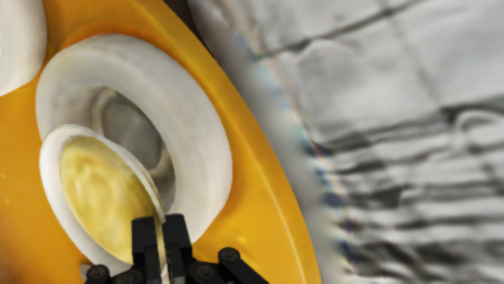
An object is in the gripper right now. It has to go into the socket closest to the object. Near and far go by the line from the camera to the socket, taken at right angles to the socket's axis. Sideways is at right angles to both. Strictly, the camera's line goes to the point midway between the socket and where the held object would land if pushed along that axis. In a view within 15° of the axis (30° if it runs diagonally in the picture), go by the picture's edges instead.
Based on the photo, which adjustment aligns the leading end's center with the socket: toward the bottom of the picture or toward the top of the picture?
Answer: Up

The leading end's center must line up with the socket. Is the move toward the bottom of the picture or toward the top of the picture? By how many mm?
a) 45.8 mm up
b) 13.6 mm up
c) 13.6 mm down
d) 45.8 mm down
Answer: b

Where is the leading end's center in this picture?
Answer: (119, 187)

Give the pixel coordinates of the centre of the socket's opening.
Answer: (111, 154)

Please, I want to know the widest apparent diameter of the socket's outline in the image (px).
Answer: 157

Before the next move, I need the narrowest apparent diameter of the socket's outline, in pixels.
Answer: 92

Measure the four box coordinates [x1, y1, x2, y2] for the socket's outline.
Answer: [58, 83, 175, 222]

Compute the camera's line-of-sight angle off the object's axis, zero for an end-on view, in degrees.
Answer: 56.7

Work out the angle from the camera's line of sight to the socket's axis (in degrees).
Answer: 54.5

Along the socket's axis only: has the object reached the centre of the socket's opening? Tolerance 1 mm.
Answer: No

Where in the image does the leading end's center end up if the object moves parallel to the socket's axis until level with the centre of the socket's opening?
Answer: (126, 181)

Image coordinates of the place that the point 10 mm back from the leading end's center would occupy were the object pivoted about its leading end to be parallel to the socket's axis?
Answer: (104, 200)
